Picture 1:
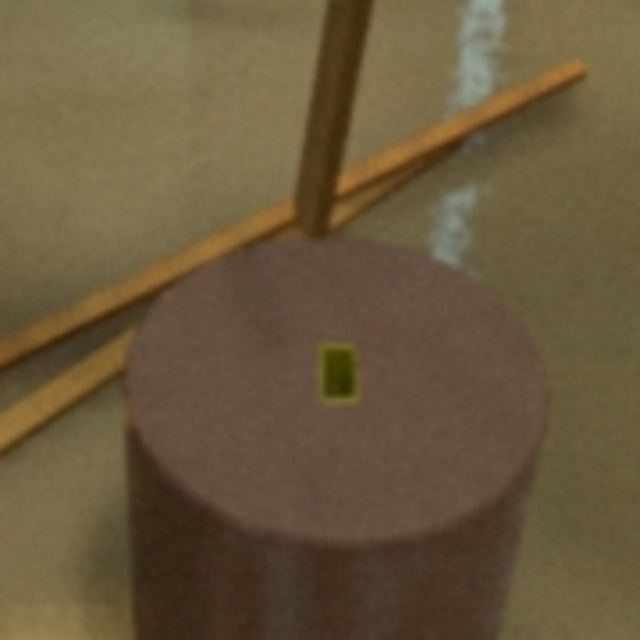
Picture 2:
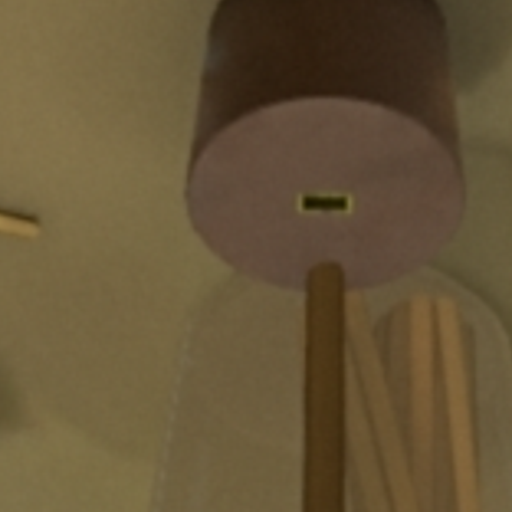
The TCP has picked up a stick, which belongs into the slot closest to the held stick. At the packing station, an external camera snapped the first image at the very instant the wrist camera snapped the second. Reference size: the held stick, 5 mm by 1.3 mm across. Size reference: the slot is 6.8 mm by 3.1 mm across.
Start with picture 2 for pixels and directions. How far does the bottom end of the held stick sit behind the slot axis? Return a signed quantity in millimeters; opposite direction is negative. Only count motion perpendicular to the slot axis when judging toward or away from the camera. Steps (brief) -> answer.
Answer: Picture 2: leading end at [326, 264], slot at [325, 203]
Picture 1: leading end at [308, 232], slot at [338, 372]
Let g be the gap along the axis, d the offset away from picture 2's camera, and s the offset to the right in picture 2
s ≈ 0.3 mm
In picture 2 it looks 8.6 mm out along the axis: 0.66 g + 0.75 d = 8.6
In picture 1 it looks -3.7 mm across the axis (right is positive): 0.99 d - 0.11 s = -3.7
Solving: g = 17.2 mm, d = -3.7 mm
Final answer: -3.7
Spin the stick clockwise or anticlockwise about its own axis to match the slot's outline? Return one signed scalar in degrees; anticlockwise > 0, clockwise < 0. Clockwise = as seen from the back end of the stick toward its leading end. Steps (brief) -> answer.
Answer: Across its leading end, its midline runs from [310, 267] to [342, 260]
Matched to the slot, that would run from [309, 263] to [343, 264]
So it's rolled about 21° anticlockwise
Final answer: -21
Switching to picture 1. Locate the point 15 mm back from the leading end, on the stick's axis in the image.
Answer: [333, 93]
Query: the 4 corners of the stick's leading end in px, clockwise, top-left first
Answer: [291, 216], [305, 214], [324, 248], [311, 250]
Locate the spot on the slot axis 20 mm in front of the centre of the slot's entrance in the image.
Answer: [352, 211]
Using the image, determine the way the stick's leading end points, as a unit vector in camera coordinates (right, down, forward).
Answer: [-0.17, 0.75, 0.64]
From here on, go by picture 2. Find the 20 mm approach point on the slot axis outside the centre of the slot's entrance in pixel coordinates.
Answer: [324, 296]
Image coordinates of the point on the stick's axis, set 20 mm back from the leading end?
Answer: [325, 381]
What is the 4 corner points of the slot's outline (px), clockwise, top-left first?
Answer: [302, 194], [349, 196], [348, 211], [301, 210]
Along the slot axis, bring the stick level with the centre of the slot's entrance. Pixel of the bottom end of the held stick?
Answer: [327, 184]
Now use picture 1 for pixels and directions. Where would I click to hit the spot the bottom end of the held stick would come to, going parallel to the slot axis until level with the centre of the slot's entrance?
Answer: [299, 370]
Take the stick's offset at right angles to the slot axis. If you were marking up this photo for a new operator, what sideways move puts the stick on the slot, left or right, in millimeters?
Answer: Right, 3.7 mm
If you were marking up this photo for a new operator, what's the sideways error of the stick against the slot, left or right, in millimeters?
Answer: Left, 3.7 mm
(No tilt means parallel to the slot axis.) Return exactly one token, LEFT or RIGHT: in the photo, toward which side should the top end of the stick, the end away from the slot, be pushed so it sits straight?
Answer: LEFT
